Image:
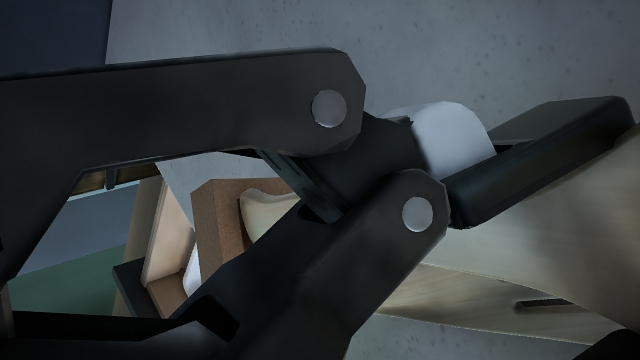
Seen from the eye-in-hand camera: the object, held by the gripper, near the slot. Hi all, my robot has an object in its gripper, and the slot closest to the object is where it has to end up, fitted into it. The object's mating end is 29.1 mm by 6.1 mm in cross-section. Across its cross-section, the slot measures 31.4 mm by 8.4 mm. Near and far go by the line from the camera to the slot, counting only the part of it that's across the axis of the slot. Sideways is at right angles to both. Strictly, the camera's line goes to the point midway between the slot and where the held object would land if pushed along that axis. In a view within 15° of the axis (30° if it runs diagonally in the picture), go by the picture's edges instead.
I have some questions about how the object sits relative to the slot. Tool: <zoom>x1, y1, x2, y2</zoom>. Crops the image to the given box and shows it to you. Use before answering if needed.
<zoom>200, 150, 330, 280</zoom>
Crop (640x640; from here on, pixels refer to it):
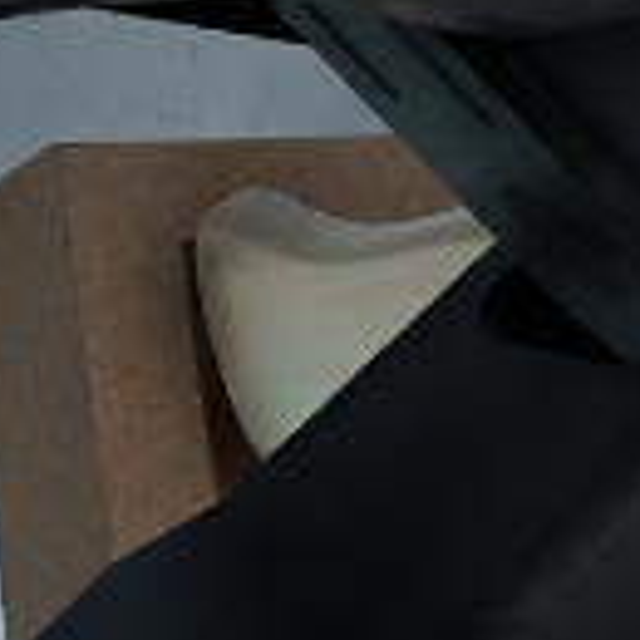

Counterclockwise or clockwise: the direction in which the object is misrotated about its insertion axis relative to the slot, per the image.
counterclockwise

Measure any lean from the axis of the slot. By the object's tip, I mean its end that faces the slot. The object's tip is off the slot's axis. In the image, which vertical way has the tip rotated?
Up

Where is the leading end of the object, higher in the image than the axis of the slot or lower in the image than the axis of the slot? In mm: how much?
2.7 mm higher

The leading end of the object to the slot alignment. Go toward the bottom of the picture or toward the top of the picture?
down

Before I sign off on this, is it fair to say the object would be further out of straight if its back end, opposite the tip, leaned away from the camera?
No

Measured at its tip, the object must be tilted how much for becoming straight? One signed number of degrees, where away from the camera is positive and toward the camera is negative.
-12°

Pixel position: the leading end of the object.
(235, 337)

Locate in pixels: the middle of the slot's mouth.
(236, 368)

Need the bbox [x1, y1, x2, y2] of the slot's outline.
[183, 212, 291, 528]

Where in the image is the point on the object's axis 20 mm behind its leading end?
(305, 343)

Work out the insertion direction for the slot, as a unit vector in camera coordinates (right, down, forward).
[-0.52, 0.26, 0.81]

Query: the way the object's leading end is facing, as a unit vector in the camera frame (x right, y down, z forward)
[-0.42, 0.02, 0.91]

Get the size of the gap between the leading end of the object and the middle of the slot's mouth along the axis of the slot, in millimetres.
1.0

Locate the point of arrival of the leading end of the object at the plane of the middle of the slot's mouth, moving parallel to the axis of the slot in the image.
(231, 339)
